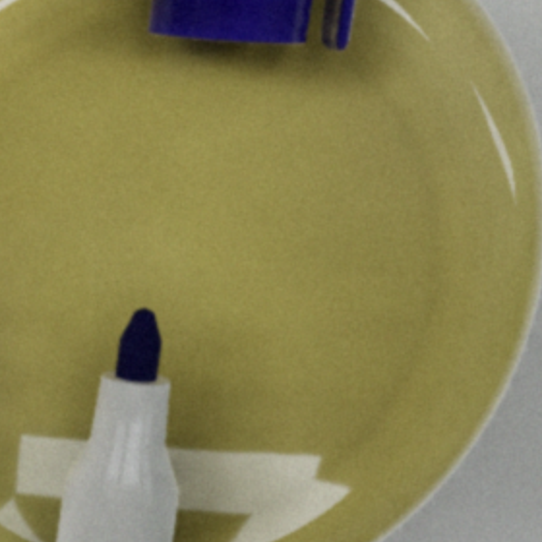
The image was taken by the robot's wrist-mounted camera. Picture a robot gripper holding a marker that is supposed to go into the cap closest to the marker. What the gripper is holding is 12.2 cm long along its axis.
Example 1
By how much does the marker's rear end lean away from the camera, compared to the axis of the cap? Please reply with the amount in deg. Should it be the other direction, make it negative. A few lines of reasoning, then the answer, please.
Leading end at (145, 307)
20 mm back along its center line: (121, 489)
If it were straight, that would be at (121, 486)
The difference has a component of 3.2 px closer to the camera
At about 2.94 px/mm, that's 3.2 / 2.94 = 1.1 mm
Its rear end leans asin(1.1 / 20) = 3° that way, so its leading end points farther from the camera
Final answer: -3

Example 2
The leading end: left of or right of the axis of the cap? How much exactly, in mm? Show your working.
Leading end at (145, 307), cap at (225, 39)
Gap along the axis ≈ 26.5 mm
Pushed straight in, it lands at (181, 38)
Its miss has a component of 43.6 px left
Scale that way ≈ 10.24 px/mm
Offset = 43.6 / 10.24 = 4.3 mm
Final answer: Left, 4.3 mm

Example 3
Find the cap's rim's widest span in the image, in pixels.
133 px

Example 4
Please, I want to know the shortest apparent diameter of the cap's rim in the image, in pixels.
5 px

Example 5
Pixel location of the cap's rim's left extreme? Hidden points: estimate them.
(159, 34)

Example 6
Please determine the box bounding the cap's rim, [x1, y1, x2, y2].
[159, 34, 292, 44]

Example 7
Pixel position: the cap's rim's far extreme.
(224, 36)
